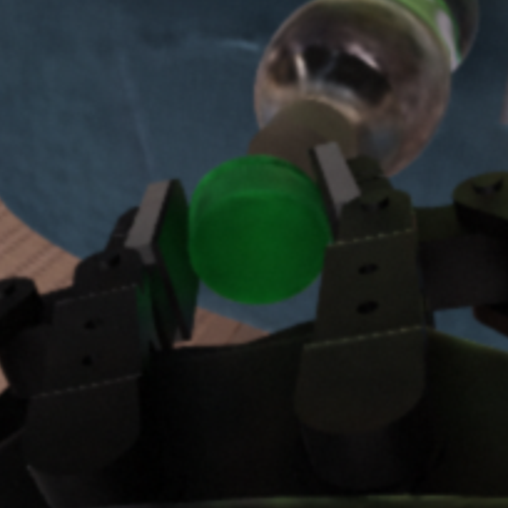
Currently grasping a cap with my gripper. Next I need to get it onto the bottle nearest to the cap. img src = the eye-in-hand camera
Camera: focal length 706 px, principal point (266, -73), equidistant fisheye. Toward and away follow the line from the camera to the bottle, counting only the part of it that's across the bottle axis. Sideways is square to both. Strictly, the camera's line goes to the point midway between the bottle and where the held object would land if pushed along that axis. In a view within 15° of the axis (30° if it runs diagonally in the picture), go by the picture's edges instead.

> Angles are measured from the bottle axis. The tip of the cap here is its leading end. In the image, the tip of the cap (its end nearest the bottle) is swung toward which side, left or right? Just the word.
left
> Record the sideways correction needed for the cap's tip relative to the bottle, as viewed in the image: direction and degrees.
Right, 20°
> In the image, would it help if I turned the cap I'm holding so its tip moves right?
Yes
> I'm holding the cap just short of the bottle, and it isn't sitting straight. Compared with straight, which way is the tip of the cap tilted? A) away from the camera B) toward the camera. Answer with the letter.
A
